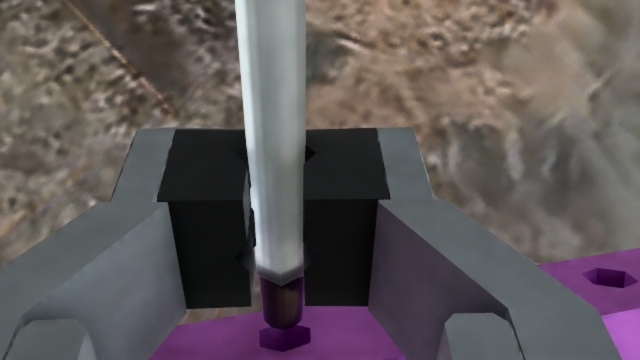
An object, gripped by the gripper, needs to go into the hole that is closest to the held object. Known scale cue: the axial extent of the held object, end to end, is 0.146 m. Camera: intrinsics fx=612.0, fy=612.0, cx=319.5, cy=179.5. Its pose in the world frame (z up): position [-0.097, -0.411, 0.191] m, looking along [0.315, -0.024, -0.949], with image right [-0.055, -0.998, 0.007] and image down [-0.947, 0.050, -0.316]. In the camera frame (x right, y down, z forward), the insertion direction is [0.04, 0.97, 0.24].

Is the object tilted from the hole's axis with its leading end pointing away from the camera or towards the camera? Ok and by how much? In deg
Away, 27 degrees
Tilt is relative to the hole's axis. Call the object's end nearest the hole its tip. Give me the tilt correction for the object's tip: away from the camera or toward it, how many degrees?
Toward the camera, 27°
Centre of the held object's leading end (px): (283, 316)
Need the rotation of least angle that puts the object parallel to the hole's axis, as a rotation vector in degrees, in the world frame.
[-1, 27, 2]
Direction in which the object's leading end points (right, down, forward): [-0.02, 0.76, 0.66]
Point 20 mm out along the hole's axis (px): (276, 222)
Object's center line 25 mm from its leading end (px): (279, 206)
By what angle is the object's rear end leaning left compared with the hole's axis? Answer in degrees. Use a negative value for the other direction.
-1
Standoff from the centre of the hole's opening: 3.6 mm
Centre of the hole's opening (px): (283, 336)
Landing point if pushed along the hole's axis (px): (284, 336)
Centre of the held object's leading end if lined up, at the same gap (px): (282, 316)
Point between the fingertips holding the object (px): (279, 162)
